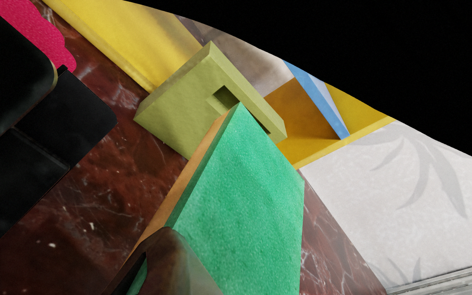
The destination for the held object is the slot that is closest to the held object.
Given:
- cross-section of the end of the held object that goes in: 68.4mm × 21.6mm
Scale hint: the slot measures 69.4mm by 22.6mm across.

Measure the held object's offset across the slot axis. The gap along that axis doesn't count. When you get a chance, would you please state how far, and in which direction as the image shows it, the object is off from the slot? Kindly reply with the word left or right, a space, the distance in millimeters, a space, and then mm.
right 14.1 mm
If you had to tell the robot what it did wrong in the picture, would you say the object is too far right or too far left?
I'd say it's too far right.
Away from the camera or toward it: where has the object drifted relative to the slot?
Toward it
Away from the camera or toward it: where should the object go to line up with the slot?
Away from it
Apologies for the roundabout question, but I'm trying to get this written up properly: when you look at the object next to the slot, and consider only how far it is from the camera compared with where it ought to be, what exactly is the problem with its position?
It's too close to the camera
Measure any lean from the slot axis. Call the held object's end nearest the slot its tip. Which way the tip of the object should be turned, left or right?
It should be turned to the left.
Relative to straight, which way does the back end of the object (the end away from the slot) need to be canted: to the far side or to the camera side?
Far side
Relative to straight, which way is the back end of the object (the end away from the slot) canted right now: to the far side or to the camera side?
Camera side
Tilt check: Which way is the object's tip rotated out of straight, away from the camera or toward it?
The tip is rotated 9° away from the camera.
